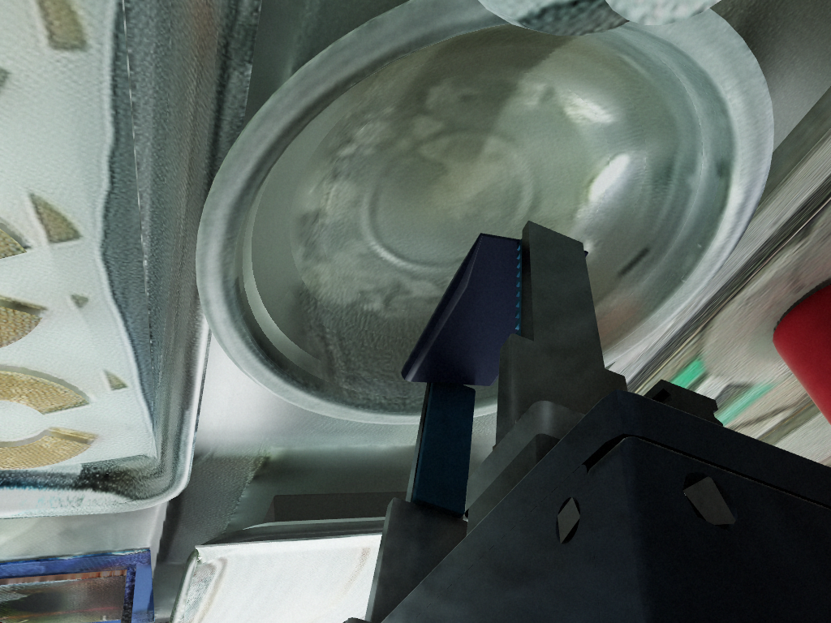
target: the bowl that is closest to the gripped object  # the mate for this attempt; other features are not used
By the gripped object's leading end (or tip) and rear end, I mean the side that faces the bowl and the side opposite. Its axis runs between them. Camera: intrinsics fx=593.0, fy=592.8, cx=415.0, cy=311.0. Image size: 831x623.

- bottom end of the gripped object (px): (480, 317)
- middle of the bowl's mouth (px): (494, 273)
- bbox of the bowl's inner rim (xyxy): [240, 20, 738, 410]
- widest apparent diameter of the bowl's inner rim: 524 px
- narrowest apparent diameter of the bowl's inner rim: 355 px
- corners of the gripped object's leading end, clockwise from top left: (469, 244), (572, 260), (489, 372), (400, 366)
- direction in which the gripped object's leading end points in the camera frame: [-0.19, -0.75, 0.64]
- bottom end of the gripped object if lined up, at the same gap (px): (520, 332)
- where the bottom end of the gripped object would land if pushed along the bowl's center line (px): (457, 256)
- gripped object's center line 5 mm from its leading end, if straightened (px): (485, 328)
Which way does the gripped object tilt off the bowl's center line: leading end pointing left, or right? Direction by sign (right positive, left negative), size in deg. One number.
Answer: 1.4
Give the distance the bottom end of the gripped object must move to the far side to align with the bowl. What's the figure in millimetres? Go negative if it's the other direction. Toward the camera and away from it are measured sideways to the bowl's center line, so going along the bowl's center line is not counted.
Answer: 16.0
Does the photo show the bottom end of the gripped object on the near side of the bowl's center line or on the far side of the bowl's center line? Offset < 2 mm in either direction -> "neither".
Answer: near side
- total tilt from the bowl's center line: 1.4°
